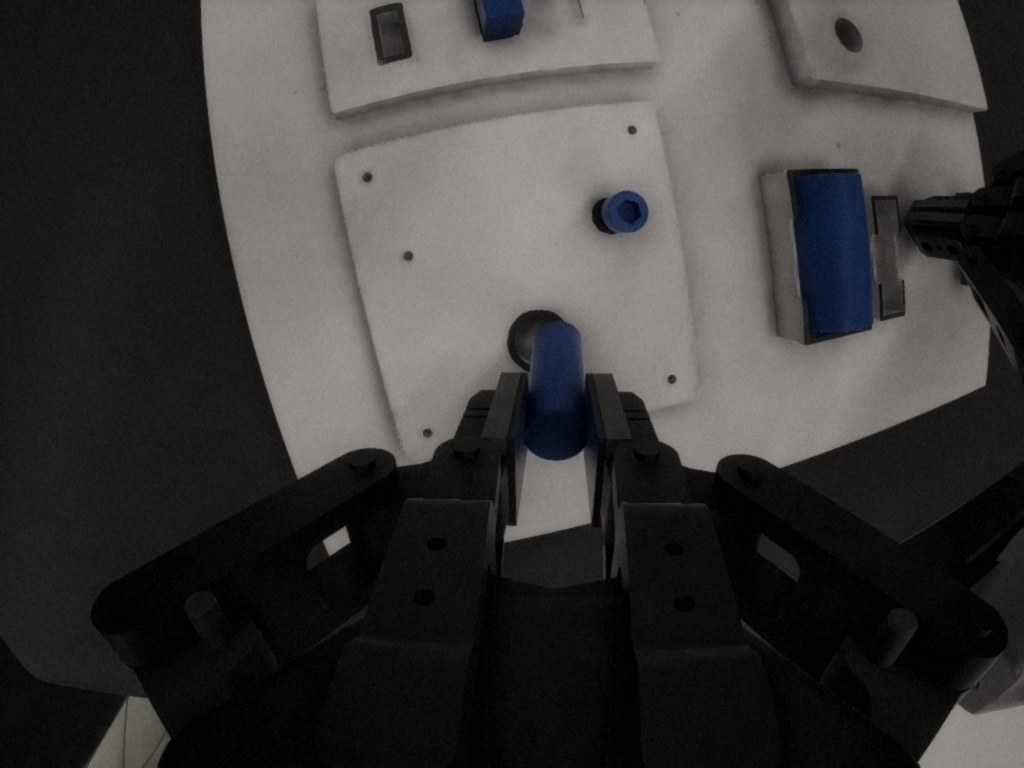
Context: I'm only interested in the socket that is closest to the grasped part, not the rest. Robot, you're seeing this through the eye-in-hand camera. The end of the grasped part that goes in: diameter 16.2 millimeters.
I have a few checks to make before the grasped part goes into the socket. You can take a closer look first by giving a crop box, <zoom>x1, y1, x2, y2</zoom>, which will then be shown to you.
<zoom>480, 290, 660, 470</zoom>
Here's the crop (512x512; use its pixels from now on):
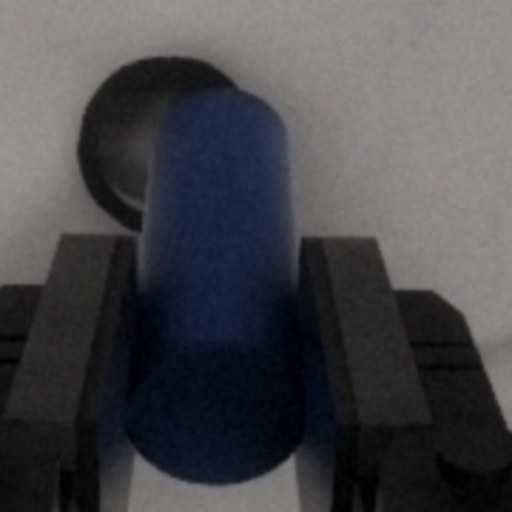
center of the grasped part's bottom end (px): (220, 148)
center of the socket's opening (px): (170, 148)
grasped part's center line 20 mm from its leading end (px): (219, 237)
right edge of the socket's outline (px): (241, 147)
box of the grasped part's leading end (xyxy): [151, 85, 289, 208]
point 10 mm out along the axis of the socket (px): (182, 164)
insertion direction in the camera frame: [-0.08, -0.26, 0.96]
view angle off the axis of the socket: 13°
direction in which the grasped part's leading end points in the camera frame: [0.09, -0.54, 0.84]
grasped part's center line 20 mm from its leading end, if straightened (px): (254, 183)
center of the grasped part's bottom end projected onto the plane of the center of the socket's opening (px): (214, 142)
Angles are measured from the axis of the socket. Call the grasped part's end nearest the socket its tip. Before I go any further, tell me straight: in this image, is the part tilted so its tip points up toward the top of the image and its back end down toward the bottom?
Yes
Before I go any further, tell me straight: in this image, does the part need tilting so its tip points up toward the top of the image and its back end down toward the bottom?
No
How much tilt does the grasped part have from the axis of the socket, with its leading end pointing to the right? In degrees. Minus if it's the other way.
10
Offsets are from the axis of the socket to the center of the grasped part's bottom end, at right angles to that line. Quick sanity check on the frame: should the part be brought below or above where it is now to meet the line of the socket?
Below
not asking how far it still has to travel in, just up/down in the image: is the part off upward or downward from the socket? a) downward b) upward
b
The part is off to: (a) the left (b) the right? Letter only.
b
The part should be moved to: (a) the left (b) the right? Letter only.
a
